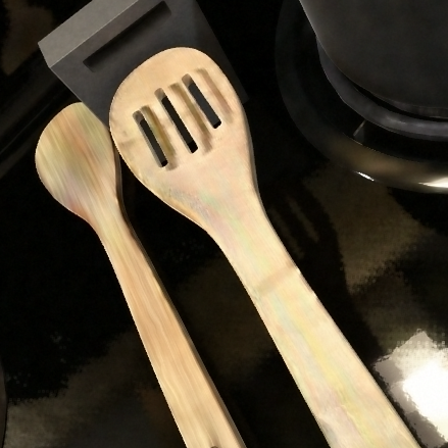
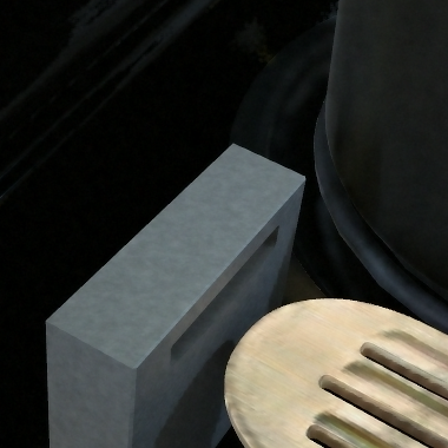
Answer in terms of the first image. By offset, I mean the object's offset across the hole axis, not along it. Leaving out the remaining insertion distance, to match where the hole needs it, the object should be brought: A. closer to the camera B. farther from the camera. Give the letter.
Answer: A

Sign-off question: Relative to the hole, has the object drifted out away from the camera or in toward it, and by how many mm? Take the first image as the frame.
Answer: Out away from the camera, 11.3 mm

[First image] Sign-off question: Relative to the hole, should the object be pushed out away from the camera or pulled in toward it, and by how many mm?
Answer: In toward the camera, 11.3 mm
